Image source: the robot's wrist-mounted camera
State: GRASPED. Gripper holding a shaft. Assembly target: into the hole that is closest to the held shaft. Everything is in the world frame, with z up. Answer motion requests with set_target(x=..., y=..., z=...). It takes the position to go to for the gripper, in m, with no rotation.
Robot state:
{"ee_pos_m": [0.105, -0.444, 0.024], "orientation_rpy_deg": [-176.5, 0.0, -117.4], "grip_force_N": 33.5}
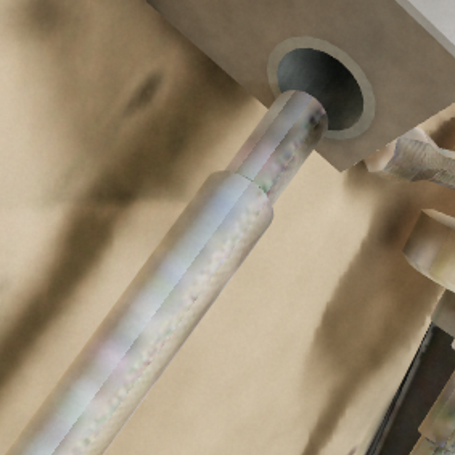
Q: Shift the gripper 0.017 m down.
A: set_target(x=0.105, y=-0.444, z=0.007)
